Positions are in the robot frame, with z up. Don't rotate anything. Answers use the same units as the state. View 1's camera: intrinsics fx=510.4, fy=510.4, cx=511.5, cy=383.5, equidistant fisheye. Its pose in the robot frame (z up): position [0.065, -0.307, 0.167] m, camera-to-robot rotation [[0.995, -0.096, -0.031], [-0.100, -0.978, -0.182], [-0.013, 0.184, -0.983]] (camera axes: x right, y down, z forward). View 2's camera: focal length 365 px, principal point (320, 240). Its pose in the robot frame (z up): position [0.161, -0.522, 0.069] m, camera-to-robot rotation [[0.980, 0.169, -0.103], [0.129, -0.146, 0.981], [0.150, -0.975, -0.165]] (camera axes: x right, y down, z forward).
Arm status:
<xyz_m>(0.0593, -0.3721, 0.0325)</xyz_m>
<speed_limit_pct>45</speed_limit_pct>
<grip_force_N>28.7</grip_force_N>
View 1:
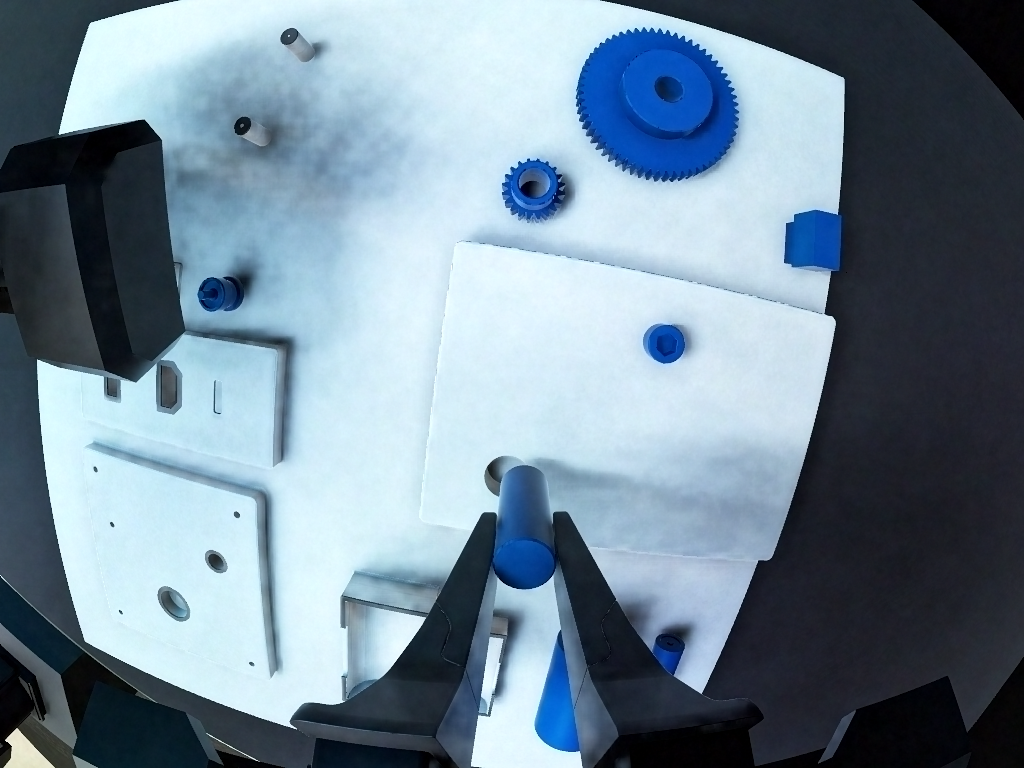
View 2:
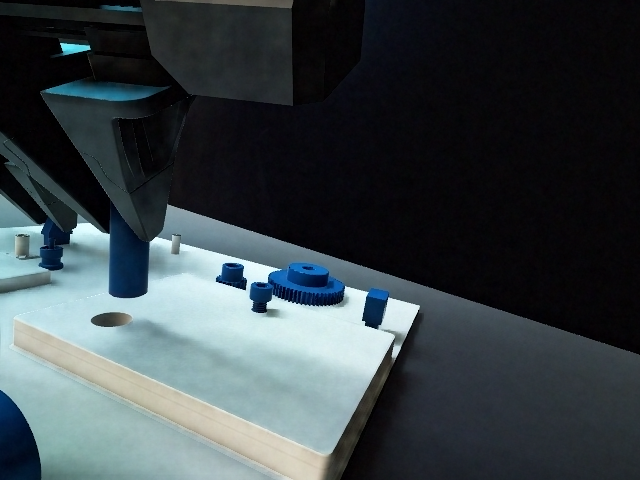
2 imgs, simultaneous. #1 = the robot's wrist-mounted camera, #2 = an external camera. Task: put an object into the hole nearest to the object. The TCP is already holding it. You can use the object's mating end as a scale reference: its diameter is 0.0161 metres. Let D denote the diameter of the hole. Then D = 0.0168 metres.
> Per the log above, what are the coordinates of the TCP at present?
(0.0593, -0.3721, 0.0325)
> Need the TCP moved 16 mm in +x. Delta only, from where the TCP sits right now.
(0.0160, 0.0000, 0.0000)
